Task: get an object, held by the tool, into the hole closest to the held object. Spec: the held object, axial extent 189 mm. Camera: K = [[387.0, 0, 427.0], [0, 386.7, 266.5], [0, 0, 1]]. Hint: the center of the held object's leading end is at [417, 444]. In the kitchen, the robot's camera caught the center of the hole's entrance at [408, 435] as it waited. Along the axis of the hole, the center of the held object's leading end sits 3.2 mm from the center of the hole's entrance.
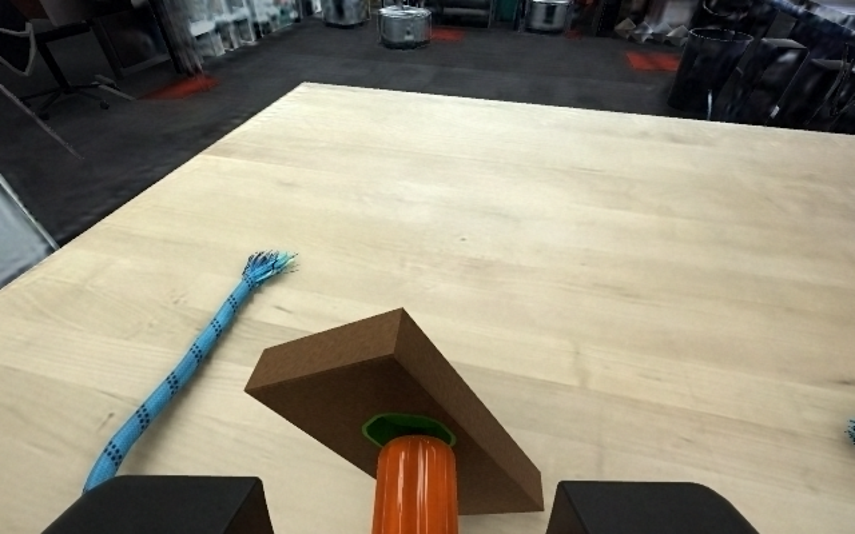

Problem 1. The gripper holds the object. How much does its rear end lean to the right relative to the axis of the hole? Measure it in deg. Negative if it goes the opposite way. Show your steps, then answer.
Leading end at [417, 444]
20 mm back along its center line: [415, 502]
If it were straight, that would be at [410, 501]
The difference has a component of 5.5 px to the right
At about 2.82 px/mm, that's 5.5 / 2.82 = 2.0 mm
Its rear end leans asin(2.0 / 20) = 6° that way, so its leading end points to the left
Answer: +6
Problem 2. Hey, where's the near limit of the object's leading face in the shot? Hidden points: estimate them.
[419, 431]
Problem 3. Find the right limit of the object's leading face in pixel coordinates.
[448, 446]
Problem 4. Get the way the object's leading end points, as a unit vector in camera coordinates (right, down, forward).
[0.01, -0.69, 0.72]
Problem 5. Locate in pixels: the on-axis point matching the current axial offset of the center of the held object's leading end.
[407, 443]
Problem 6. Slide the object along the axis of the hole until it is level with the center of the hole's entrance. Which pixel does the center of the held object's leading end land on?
[418, 436]
